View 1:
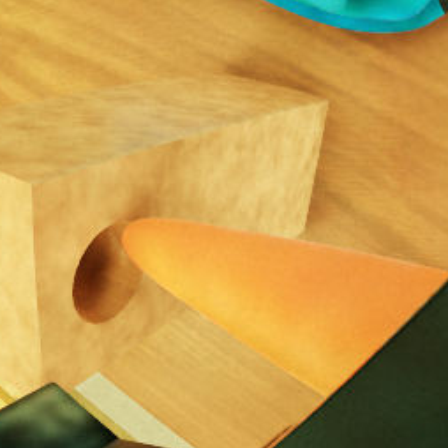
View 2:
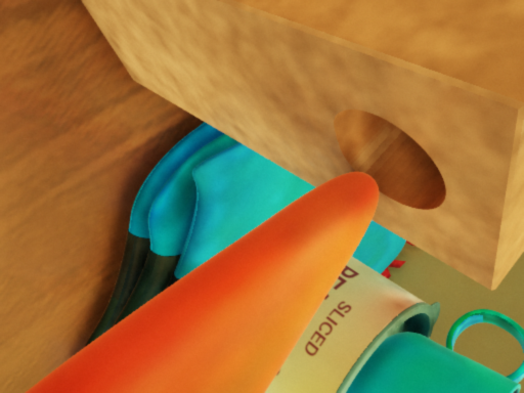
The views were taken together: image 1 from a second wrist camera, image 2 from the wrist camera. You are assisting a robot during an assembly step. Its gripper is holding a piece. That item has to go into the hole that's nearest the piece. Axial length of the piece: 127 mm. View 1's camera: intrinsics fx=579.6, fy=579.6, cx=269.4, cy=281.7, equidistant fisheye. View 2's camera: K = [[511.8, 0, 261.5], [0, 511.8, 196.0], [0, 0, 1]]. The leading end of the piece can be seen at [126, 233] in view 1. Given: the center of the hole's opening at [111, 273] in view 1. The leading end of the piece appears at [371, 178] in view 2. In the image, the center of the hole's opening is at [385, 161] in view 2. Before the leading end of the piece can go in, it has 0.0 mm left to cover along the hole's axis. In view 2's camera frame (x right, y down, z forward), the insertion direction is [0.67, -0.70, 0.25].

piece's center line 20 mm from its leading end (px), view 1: [225, 274]
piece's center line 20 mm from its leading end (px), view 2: [281, 269]
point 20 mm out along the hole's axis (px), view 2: [292, 266]
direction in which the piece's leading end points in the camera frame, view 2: [0.71, -0.67, 0.24]
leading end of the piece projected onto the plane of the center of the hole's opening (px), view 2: [371, 178]
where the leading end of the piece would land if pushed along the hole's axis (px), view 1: [126, 233]
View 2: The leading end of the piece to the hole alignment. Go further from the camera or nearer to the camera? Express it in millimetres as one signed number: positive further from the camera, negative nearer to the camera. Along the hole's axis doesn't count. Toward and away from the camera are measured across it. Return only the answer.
-7.5
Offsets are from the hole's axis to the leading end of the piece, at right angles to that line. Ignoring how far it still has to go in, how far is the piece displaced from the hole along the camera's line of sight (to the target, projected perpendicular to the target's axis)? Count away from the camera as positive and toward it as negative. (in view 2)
+7.5 mm
